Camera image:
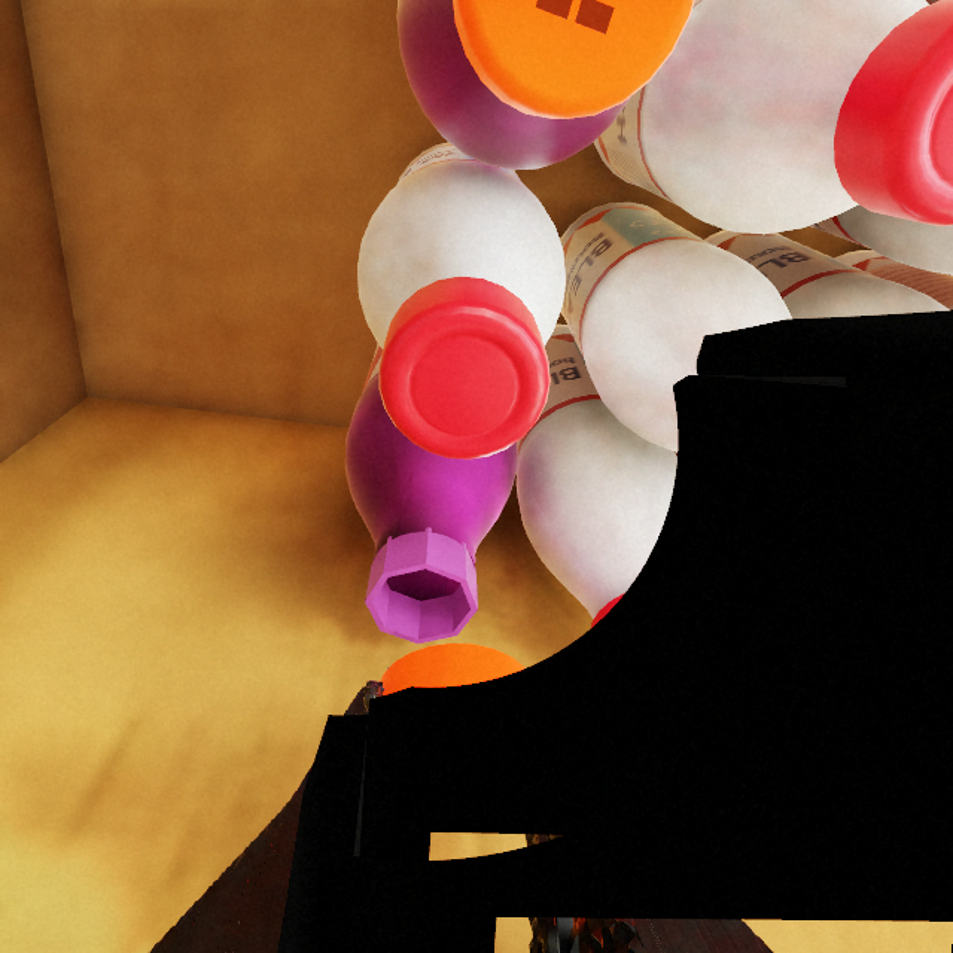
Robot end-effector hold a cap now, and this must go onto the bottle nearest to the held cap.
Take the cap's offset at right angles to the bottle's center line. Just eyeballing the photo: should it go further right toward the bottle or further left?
It should go further left.

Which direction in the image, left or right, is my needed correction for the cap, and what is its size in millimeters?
Left, 7.8 mm

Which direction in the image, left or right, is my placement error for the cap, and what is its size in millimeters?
Right, 7.8 mm

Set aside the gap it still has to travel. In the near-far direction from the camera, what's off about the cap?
It's too far from the camera.

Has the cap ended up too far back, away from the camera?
Yes
